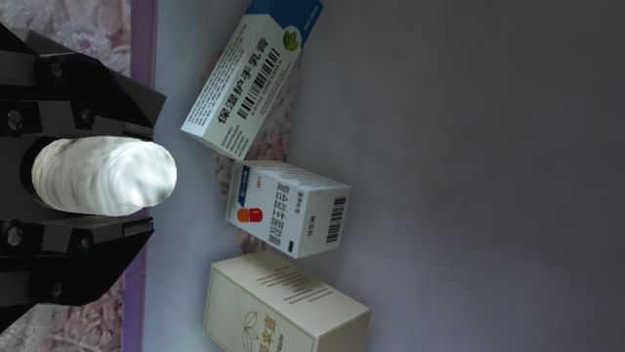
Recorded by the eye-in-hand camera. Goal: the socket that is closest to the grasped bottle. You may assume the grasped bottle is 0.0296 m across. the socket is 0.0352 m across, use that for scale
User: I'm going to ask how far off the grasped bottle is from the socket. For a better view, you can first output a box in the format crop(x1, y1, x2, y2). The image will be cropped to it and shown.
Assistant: crop(0, 100, 210, 310)
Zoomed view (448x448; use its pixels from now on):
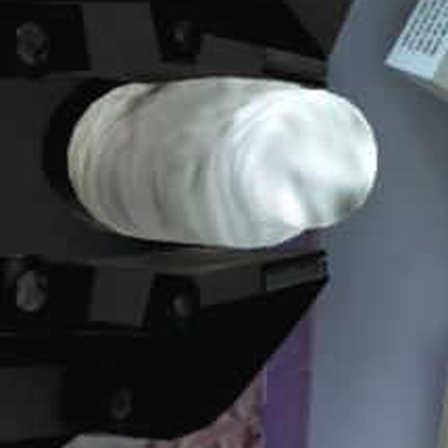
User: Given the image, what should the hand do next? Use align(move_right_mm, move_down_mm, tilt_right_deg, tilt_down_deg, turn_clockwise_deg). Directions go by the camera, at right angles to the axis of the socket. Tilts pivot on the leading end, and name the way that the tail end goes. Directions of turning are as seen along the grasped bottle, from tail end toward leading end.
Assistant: align(1.6, -0.1, -14, 12, 0)
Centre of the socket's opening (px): (151, 150)
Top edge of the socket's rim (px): (131, 62)
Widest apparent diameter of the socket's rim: 202 px
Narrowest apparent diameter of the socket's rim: 172 px
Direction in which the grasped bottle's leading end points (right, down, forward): [-0.82, 0.00, 0.57]
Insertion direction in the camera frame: [-0.69, -0.26, 0.68]
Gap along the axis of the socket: 5.5 mm
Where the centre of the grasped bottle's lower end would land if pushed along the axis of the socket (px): (141, 152)
